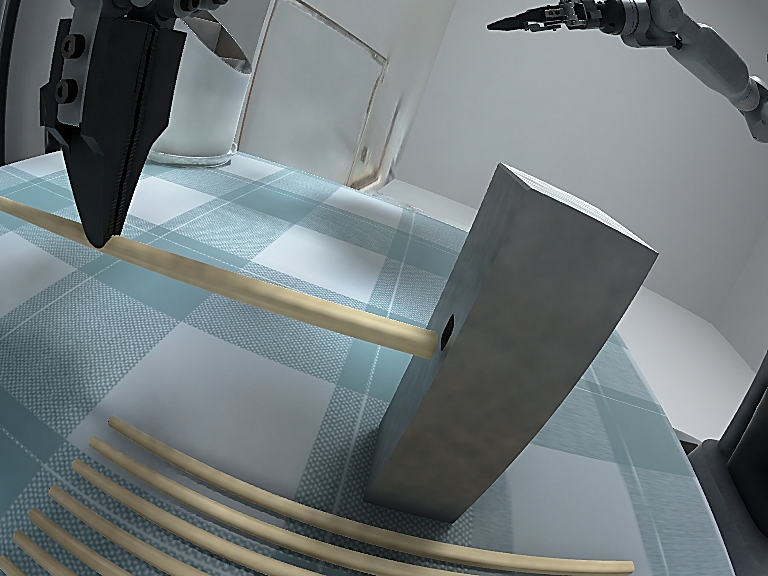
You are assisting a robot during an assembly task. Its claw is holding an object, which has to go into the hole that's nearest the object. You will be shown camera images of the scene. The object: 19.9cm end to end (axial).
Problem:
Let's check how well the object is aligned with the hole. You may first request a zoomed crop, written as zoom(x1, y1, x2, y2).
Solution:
zoom(330, 250, 520, 440)
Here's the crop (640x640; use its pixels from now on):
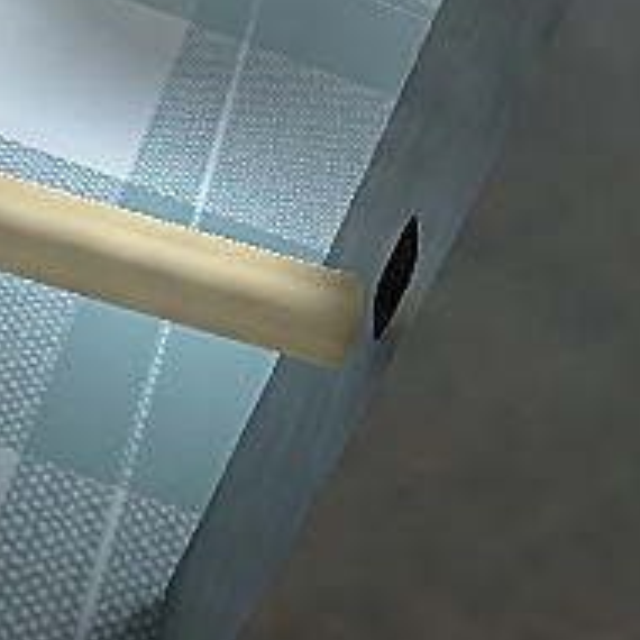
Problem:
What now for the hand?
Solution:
Tilt the object's rear end 3 deg up in the image, pivoting on its leading end. Shift the object 4.0 mm up in the image. Then guide it straight in.
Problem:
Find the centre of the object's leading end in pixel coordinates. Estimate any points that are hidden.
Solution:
(351, 323)
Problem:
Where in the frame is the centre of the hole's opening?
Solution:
(395, 278)
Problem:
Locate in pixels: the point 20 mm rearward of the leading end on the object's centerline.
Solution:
(74, 243)
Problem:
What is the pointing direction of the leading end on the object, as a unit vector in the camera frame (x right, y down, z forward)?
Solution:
[0.96, 0.28, 0.01]
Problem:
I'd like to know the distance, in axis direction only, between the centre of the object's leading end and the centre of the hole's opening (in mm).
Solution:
1.8 mm
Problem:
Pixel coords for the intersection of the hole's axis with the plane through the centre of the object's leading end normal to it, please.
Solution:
(370, 269)
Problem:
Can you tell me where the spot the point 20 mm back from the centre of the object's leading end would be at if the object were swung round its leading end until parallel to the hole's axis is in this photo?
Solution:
(79, 227)
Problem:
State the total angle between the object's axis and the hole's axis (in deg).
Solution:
4 deg
